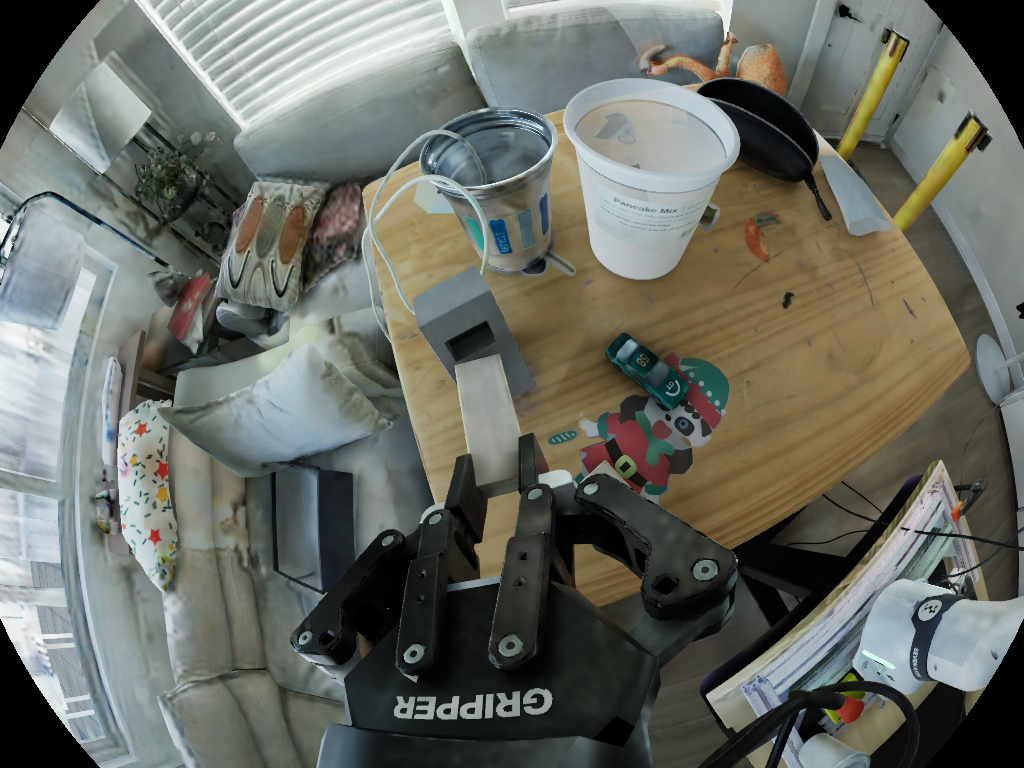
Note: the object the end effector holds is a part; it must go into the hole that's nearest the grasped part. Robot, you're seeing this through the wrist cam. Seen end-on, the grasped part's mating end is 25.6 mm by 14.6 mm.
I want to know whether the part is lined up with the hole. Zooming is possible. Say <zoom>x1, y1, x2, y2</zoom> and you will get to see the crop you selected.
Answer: <zoom>350, 260, 630, 540</zoom>
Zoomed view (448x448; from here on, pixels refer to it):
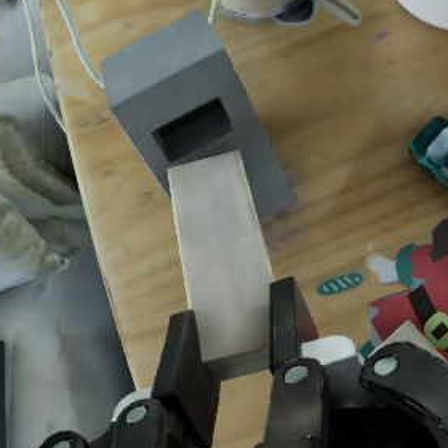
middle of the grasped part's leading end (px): x=207, y=172
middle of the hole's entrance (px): x=193, y=130
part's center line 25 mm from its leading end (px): x=218, y=226
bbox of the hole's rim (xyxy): [150, 96, 235, 163]
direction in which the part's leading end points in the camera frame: [-0.20, -0.72, 0.67]
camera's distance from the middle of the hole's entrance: 21.8 cm
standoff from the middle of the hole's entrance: 9.3 mm
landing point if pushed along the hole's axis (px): x=201, y=158

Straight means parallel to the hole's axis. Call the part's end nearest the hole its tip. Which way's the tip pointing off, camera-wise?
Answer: Toward the camera.

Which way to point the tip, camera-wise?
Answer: Away from the camera.

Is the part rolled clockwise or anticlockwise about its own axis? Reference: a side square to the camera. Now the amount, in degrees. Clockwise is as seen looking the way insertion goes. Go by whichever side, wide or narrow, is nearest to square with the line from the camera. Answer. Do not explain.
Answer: 4 degrees anticlockwise

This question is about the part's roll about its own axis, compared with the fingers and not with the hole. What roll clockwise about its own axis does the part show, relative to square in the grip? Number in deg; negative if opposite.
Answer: 11

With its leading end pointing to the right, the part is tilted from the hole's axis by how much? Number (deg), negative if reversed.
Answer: 7

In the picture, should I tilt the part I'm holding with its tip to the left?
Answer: Yes

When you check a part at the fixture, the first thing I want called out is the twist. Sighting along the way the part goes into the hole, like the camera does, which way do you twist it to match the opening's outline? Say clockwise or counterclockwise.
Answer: counterclockwise

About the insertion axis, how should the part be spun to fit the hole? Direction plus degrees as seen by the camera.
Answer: CCW 11°

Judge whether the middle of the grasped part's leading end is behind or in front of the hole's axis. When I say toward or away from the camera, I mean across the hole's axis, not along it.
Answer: behind

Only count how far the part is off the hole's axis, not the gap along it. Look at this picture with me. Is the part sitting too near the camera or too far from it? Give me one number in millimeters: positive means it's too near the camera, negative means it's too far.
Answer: -12.5 mm
